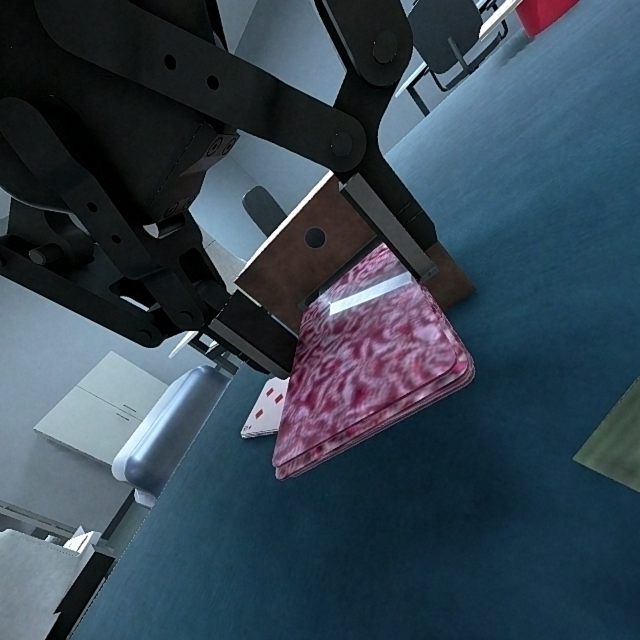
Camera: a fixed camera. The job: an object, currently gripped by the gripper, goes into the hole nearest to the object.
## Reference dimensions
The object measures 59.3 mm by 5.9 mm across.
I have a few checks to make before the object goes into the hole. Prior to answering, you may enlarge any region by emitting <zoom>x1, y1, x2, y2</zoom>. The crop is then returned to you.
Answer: <zoom>210, 110, 570, 470</zoom>
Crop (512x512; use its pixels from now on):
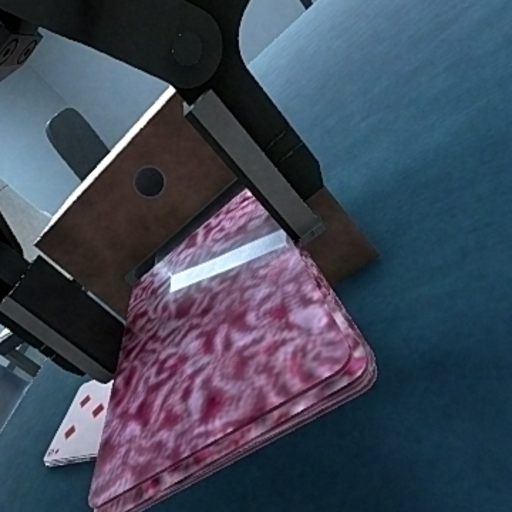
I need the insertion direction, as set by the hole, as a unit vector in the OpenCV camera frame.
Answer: [0.06, -0.53, 0.85]
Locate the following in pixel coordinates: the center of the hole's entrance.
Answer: (198, 231)
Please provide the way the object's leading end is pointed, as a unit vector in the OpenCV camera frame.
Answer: [0.05, -0.52, 0.85]
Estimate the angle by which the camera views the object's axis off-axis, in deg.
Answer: 24
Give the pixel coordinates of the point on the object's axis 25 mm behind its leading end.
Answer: (198, 275)
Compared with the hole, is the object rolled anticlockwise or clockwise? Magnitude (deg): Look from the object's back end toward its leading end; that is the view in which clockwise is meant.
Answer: 0°
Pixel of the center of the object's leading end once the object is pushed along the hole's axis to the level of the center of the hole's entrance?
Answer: (195, 225)
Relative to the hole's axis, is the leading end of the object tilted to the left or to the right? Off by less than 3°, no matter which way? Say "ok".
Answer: ok
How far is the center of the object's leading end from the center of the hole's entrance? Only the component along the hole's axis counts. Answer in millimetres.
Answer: 15.0 mm
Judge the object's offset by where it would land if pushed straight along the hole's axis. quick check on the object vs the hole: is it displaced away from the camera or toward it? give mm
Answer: toward the camera, 2.7 mm
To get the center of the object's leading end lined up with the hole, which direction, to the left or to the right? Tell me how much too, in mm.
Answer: 1.0 mm right
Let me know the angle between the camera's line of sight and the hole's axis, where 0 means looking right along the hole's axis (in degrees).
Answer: 23
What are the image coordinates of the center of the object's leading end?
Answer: (195, 241)
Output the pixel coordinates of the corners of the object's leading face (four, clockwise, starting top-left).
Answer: (134, 283), (254, 179), (266, 193), (146, 293)
